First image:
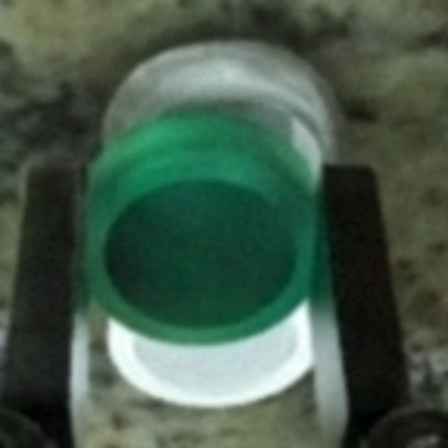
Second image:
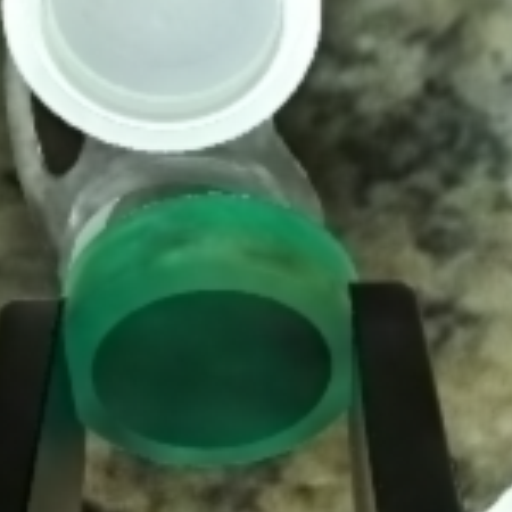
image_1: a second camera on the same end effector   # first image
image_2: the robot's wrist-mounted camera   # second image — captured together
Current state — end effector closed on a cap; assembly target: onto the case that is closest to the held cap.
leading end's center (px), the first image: (199, 210)
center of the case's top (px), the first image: (226, 170)
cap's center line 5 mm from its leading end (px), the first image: (200, 235)
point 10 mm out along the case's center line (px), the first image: (230, 227)
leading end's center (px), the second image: (212, 301)
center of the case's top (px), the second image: (181, 277)
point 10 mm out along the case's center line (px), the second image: (176, 340)
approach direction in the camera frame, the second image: [-0.04, -0.39, 0.92]
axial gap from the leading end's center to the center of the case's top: 6 mm
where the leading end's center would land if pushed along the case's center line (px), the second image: (213, 265)
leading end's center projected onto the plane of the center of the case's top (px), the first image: (198, 177)
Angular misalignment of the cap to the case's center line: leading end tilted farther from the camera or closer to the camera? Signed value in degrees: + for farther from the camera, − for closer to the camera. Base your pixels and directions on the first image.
+9
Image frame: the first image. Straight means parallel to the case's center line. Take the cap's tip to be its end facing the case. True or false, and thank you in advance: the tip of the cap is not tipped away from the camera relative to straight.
False
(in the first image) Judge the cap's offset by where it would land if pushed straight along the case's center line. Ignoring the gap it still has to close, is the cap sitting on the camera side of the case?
No
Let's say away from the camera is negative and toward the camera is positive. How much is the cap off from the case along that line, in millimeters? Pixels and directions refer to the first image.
-1 mm
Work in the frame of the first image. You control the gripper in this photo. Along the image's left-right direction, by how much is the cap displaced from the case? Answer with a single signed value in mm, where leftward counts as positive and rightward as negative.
+4 mm
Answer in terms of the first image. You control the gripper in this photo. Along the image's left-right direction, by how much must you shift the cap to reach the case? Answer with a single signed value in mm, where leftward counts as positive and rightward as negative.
-4 mm
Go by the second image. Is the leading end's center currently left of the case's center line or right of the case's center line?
right
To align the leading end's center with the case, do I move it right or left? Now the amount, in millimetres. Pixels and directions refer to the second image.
3 mm left
